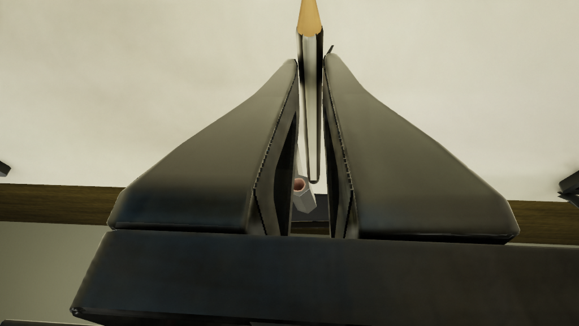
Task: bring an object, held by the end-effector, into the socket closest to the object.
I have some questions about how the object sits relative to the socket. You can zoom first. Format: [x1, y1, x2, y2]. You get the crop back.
[270, 140, 370, 240]
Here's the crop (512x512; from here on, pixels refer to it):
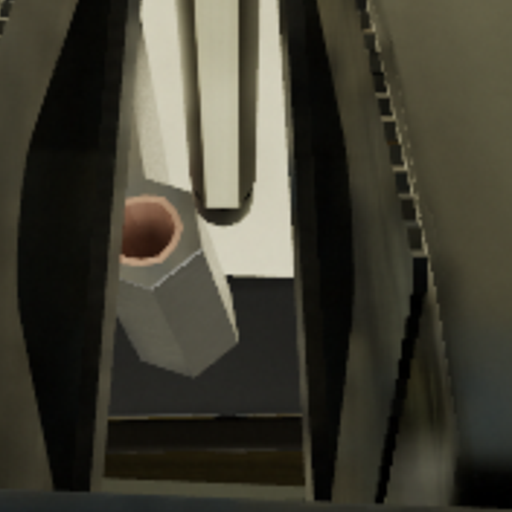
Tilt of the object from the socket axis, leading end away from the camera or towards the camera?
Away
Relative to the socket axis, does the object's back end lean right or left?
Right
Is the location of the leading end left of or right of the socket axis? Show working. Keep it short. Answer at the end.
Leading end at [223, 201], socket at [142, 230]
Gap along the axis ≈ 2.1 mm
Pushed straight in, it lands at [225, 208]
Its miss has a component of 84.9 px right
Scale that way ≈ 7.85 px/mm
Offset = 84.9 / 7.85 = 10.8 mm
So: Right
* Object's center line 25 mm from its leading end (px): [221, 122]
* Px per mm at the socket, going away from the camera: 6.9
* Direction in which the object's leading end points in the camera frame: [0.08, 0.40, 0.91]
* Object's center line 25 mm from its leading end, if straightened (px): [190, 103]
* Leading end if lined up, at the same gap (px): [139, 223]
